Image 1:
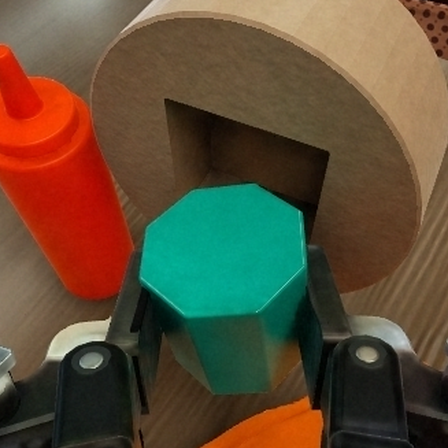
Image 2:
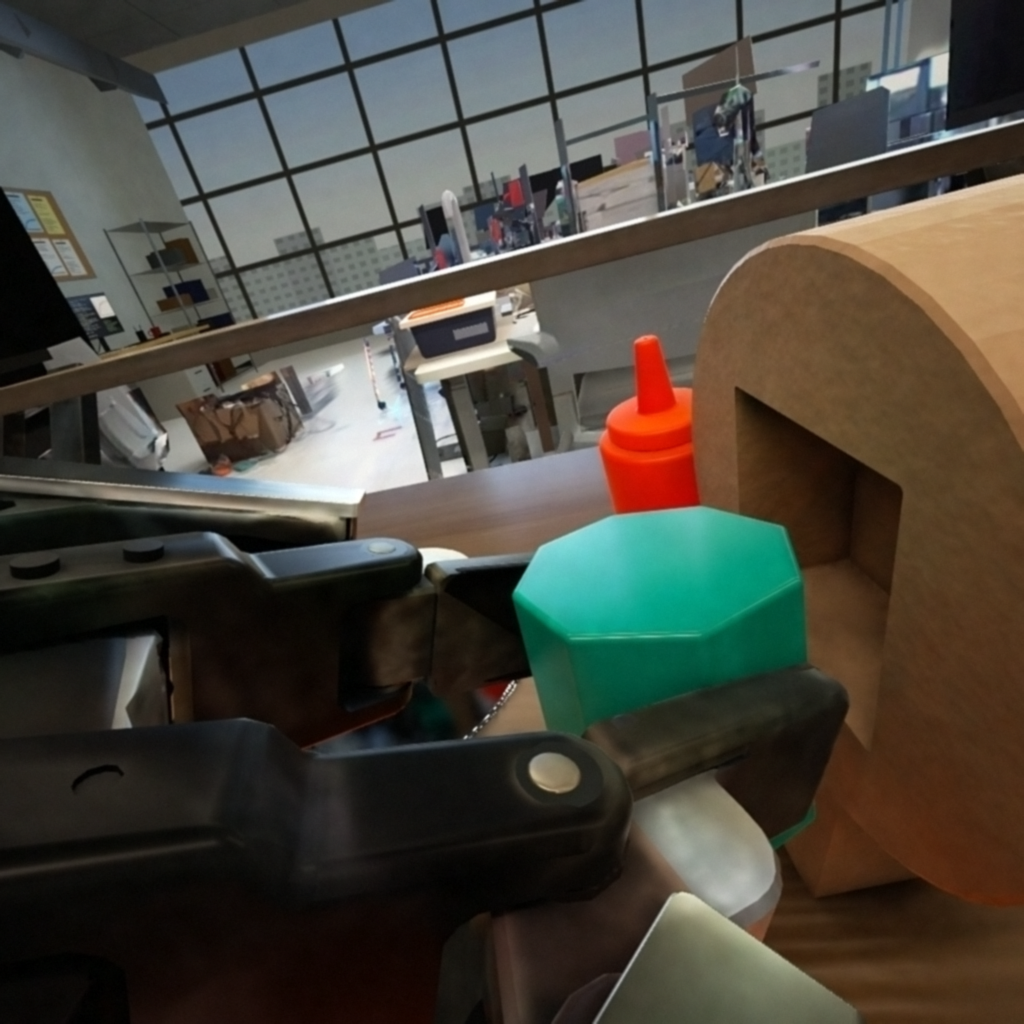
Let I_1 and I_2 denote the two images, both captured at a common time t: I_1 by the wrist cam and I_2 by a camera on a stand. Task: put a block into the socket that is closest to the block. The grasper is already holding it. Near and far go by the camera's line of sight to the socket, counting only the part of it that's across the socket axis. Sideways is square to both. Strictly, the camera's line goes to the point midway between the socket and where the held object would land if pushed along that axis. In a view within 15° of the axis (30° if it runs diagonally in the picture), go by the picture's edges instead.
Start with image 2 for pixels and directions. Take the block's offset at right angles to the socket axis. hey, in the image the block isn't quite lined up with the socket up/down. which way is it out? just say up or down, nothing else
down
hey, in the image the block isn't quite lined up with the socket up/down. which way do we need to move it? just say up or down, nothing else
up
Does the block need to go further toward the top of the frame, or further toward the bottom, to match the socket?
Further toward the top
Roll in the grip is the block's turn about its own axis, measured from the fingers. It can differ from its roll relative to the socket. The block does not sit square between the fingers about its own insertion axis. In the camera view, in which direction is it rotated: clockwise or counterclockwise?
Counterclockwise
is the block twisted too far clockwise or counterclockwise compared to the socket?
counterclockwise
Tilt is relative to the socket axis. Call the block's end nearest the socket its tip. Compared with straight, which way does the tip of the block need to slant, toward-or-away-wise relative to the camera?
Toward the camera
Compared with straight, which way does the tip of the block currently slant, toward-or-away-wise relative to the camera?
Away from the camera
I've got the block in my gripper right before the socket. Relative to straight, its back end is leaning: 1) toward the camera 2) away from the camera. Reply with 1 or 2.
1
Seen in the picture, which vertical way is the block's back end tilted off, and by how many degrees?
Down, 14°
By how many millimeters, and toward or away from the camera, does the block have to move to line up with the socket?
6.7 mm toward the camera.
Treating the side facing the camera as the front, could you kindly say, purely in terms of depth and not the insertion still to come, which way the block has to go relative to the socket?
Toward the front
